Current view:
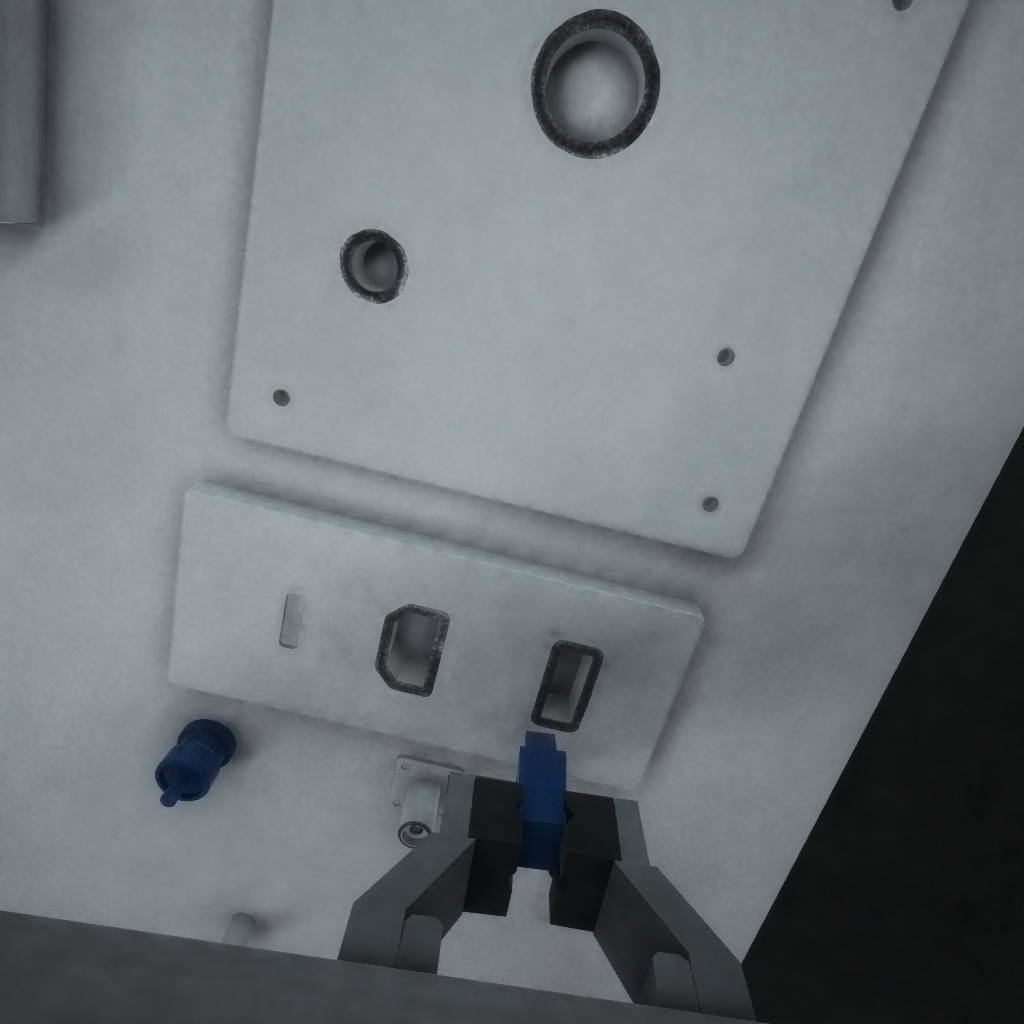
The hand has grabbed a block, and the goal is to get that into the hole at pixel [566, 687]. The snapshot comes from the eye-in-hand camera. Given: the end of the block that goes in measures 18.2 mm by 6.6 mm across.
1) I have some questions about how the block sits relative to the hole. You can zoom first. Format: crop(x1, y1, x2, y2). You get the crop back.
crop(360, 620, 740, 1000)
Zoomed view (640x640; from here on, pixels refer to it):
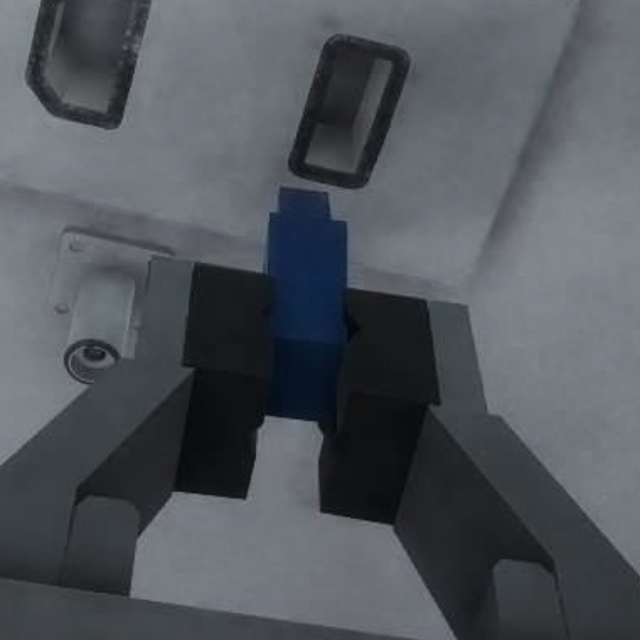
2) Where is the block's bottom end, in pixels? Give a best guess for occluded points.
(295, 251)
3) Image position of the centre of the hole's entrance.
(347, 114)
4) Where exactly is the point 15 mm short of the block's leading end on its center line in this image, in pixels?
(298, 318)
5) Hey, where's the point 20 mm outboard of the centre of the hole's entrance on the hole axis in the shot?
(353, 210)
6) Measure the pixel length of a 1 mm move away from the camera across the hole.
6.2
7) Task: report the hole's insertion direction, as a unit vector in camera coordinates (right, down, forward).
[0.04, -0.35, 0.93]
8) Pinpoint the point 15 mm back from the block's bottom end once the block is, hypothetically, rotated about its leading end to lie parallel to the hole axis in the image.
(293, 338)
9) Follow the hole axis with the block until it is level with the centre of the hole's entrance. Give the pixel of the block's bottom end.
(295, 192)
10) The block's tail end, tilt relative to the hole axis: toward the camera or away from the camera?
Toward
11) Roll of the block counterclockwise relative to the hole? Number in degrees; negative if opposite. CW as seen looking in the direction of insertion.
+7
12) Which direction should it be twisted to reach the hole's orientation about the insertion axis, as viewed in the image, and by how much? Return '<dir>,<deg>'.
clockwise,7
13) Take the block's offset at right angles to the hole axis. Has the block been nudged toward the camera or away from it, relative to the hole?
Away from it
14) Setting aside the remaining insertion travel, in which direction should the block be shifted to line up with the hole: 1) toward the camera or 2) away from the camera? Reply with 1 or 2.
1
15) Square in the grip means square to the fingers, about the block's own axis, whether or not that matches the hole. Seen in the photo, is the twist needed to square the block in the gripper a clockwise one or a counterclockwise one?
It's a clockwise twist.
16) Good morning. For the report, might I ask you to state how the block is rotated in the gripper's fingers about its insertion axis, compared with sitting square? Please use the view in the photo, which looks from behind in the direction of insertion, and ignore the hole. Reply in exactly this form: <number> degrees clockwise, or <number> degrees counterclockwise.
2 degrees counterclockwise
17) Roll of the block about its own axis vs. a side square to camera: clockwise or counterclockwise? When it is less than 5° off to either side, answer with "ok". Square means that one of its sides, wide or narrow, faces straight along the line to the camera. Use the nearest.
Clockwise
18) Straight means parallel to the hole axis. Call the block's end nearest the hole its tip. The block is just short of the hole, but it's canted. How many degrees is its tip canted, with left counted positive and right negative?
+2°
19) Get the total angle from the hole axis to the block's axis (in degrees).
11
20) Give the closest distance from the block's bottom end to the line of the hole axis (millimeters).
15
